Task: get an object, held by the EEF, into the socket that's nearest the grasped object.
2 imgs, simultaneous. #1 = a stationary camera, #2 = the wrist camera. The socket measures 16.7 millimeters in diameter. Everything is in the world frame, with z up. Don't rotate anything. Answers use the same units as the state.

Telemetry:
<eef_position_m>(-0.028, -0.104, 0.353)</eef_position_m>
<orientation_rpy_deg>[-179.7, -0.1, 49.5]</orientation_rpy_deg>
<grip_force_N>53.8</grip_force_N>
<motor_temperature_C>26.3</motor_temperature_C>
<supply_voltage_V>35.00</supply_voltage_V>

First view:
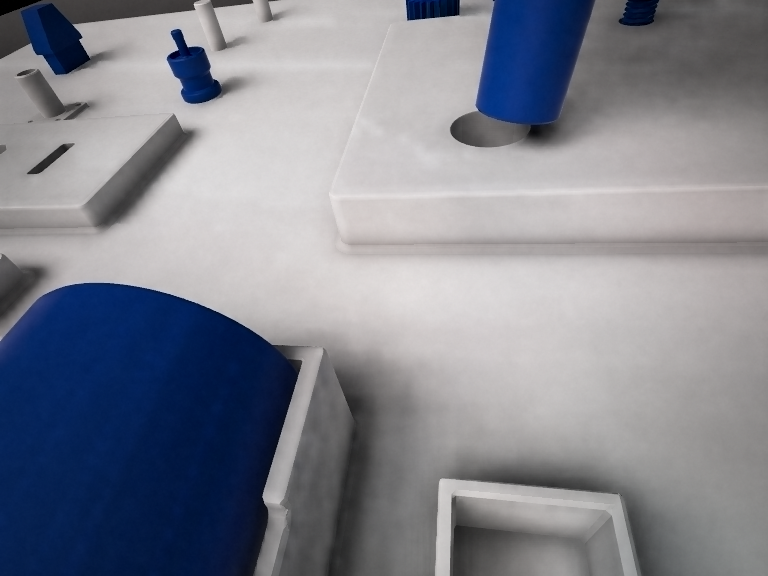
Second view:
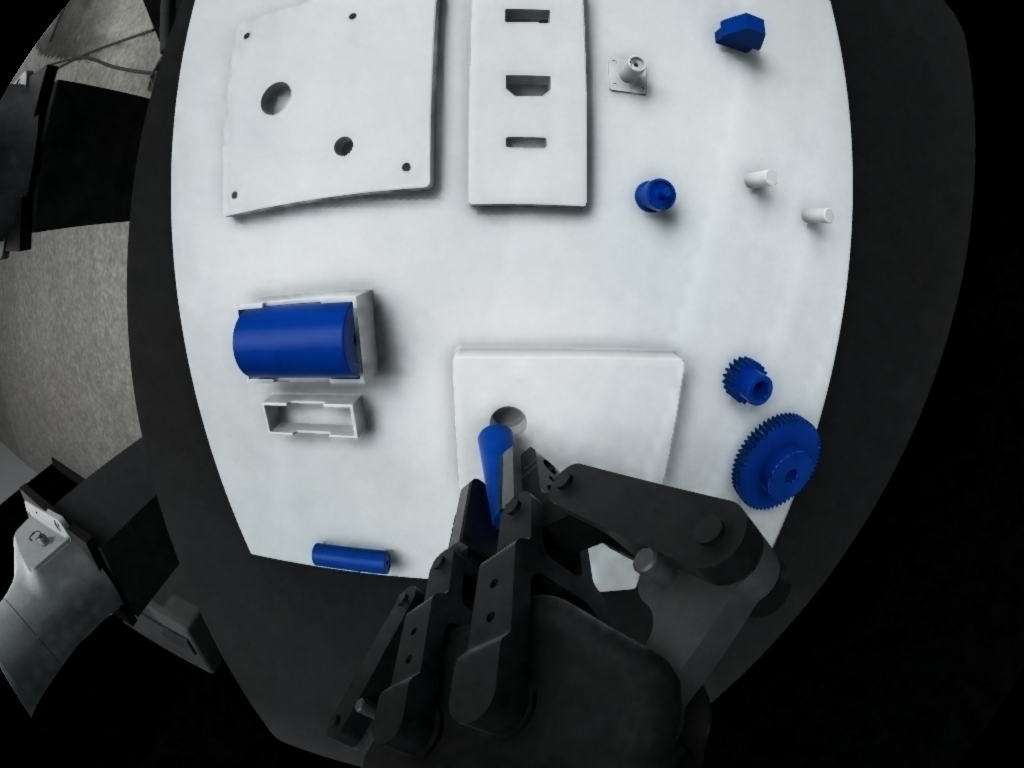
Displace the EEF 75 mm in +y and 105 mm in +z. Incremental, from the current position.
(0.000, 0.075, 0.105)

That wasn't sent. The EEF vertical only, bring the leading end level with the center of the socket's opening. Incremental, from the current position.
(0.000, 0.000, -0.006)

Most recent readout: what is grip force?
53.8 N
